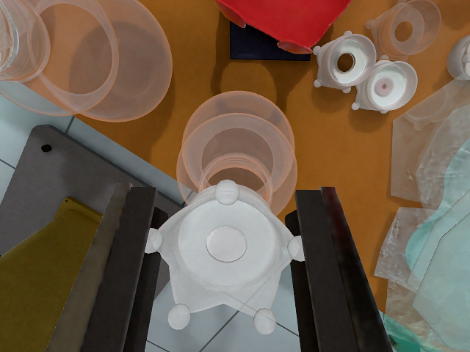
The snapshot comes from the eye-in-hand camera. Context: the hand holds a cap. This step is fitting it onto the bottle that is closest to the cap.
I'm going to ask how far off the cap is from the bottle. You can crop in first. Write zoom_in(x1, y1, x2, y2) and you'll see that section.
zoom_in(130, 112, 370, 352)
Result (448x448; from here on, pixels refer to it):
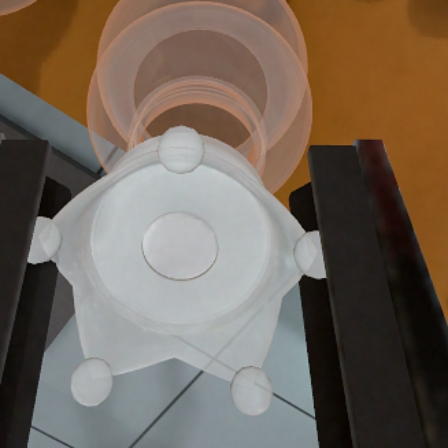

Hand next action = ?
Swing the cap's back end 7° further from the camera, pivoting on its leading end. Move the cap 1.8 mm to the right and 4.0 mm nearer to the camera. Then push it straight on.
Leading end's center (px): [183, 215]
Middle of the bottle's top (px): [195, 160]
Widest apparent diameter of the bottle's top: 138 px
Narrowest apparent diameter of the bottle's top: 123 px
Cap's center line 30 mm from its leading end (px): [174, 292]
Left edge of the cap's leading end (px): [98, 208]
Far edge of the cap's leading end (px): [177, 291]
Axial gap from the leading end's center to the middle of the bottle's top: 21.4 mm
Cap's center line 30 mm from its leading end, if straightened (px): [174, 310]
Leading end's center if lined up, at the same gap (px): [192, 200]
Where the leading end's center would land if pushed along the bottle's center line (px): [187, 173]
